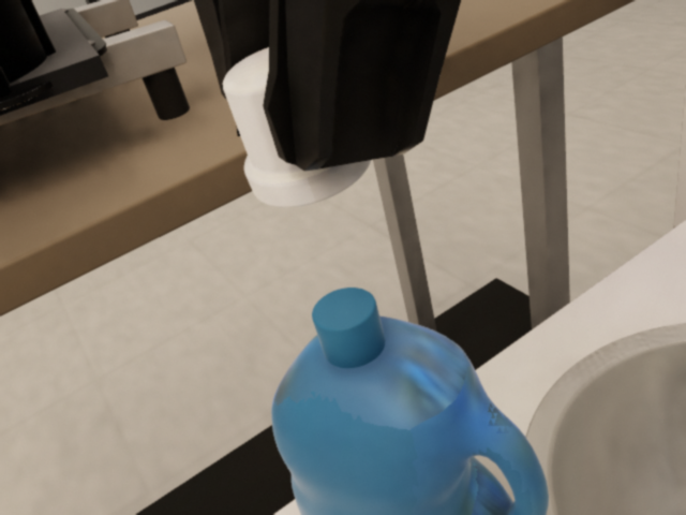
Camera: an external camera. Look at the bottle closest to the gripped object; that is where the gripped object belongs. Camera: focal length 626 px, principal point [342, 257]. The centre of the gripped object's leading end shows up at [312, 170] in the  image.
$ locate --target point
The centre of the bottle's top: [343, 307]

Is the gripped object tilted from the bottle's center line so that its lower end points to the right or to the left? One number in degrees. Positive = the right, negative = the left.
4

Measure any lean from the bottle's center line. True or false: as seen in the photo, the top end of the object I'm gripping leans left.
True

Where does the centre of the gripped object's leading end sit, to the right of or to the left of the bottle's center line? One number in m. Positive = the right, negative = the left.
0.0018

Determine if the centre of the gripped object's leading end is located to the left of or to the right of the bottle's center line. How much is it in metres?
right, 0.0018 m

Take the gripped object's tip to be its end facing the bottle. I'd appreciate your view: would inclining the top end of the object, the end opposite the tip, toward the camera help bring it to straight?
No

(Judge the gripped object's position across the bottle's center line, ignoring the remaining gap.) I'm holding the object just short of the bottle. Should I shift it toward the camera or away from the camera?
I should shift it toward the camera.

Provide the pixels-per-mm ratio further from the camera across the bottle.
2.6

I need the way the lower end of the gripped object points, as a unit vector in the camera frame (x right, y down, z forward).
[0.28, 0.75, 0.60]

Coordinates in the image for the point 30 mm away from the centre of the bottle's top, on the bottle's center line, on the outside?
[311, 197]

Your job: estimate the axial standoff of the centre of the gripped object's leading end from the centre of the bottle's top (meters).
0.0354 m

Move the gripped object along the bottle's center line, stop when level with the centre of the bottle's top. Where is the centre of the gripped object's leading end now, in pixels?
[350, 303]
